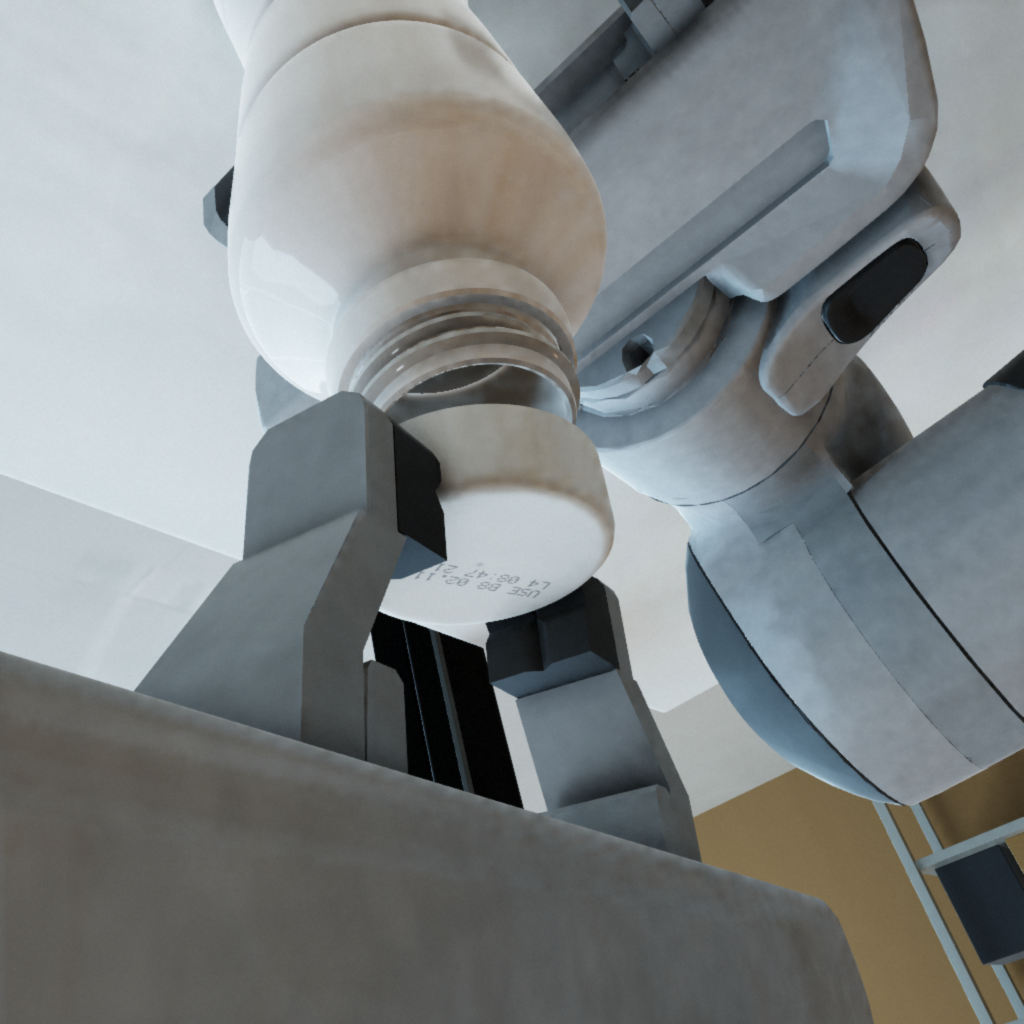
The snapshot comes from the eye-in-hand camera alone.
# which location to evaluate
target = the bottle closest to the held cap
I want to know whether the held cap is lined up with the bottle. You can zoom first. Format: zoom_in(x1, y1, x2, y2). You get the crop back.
zoom_in(170, 230, 620, 680)
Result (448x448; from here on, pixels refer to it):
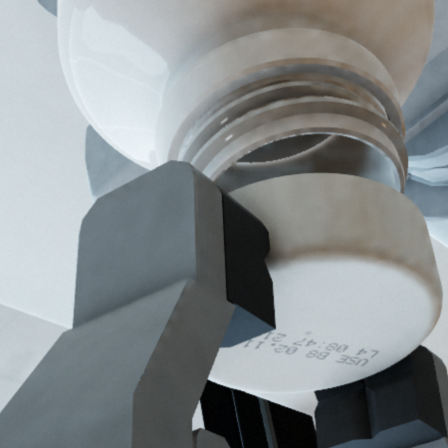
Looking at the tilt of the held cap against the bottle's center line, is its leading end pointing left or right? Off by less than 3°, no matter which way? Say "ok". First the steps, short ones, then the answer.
Leading end at [298, 257]
10 mm back along its center line: [308, 315]
If it were straight, that would be at [313, 312]
The difference has a component of 5.9 px left
At about 7.15 px/mm, that's 5.9 / 7.15 = 0.8 mm
Its tail end leans asin(0.8 / 10) = 5° that way, so its leading end points right
Final answer: right
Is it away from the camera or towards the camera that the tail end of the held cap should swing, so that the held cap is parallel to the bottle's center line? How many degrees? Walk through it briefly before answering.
Leading end at [298, 257]
10 mm back along its center line: [308, 315]
If it were straight, that would be at [313, 312]
The difference has a component of 2.0 px away from the camera
At about 4.03 px/mm, that's 2.0 / 4.03 = 0.5 mm
Its tail end leans asin(0.5 / 10) = 3° that way, so its leading end points towards the camera
Final answer: 3° towards
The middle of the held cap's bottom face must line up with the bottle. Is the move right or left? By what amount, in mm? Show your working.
Leading end at [298, 257], bottle at [301, 209]
Gap along the axis ≈ 8.8 mm
Pushed straight on, it lands at [286, 213]
Its miss has a component of 16.1 px left
Scale that way ≈ 6.58 px/mm
Offset = 16.1 / 6.58 = 2.4 mm
Final answer: 2.4 mm right
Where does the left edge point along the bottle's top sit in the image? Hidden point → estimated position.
[195, 238]
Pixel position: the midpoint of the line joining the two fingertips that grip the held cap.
[289, 280]
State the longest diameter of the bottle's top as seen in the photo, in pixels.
220
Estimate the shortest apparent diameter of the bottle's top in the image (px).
144
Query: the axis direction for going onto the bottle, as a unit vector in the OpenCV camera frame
[-0.24, -0.78, 0.59]
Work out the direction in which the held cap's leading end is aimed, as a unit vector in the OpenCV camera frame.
[-0.16, -0.82, 0.55]
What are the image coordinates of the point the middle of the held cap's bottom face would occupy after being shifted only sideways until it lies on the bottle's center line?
[314, 253]
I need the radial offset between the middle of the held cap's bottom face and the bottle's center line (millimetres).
2.5
